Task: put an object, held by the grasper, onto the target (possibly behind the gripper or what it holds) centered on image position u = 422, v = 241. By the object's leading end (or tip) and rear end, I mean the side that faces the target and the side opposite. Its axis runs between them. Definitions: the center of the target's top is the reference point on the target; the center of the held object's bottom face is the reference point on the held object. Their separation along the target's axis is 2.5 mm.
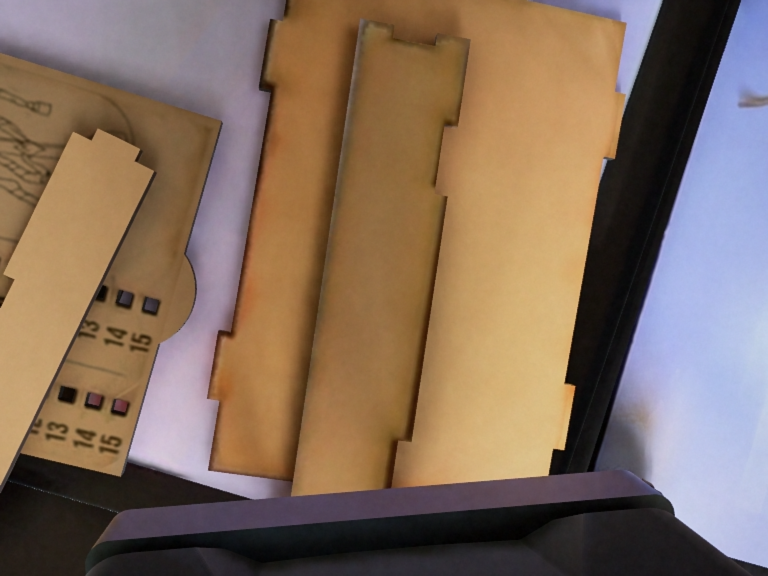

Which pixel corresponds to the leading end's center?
x=368, y=318
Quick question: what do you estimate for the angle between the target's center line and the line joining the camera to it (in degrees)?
10
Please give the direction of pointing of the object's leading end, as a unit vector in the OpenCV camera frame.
[-0.09, -0.02, 1.00]
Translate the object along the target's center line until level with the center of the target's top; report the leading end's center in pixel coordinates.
x=367, y=317
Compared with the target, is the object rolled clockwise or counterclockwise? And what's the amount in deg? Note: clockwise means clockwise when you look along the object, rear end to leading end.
1° counterclockwise
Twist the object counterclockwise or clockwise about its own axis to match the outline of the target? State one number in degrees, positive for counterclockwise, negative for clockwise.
-1
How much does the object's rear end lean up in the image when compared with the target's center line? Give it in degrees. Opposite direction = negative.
+1
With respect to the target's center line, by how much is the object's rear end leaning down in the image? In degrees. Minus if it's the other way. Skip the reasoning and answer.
-1
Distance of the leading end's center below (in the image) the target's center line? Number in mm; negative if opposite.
+18.0
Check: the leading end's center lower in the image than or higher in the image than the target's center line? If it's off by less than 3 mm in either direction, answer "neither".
lower
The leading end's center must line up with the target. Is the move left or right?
right
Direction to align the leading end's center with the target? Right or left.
right
